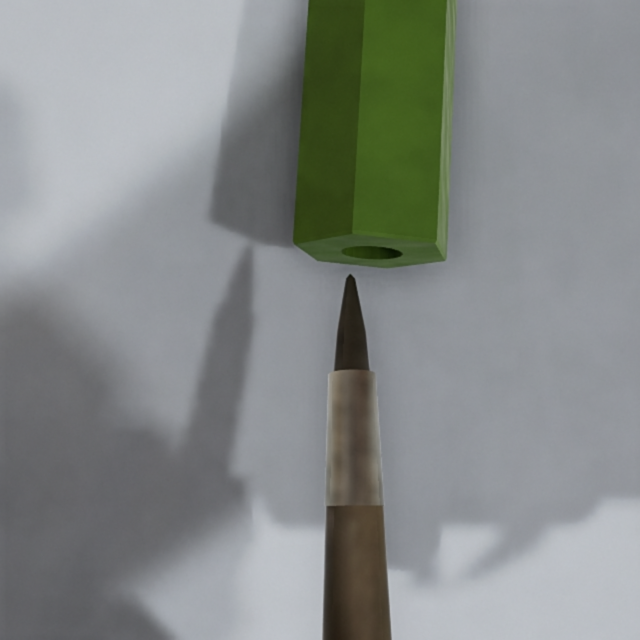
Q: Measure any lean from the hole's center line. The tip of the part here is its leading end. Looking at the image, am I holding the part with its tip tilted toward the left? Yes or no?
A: Yes
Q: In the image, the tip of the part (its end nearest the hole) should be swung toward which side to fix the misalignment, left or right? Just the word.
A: right
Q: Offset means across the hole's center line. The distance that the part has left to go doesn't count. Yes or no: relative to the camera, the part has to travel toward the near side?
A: No
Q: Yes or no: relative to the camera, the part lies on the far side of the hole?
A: No
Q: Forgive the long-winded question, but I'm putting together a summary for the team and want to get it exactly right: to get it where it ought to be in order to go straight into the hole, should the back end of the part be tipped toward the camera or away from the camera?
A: Away
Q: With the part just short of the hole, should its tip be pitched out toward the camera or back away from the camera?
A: Out toward the camera
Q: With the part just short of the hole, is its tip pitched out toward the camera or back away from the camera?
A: Back away from the camera
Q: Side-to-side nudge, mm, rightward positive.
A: 3.4 mm
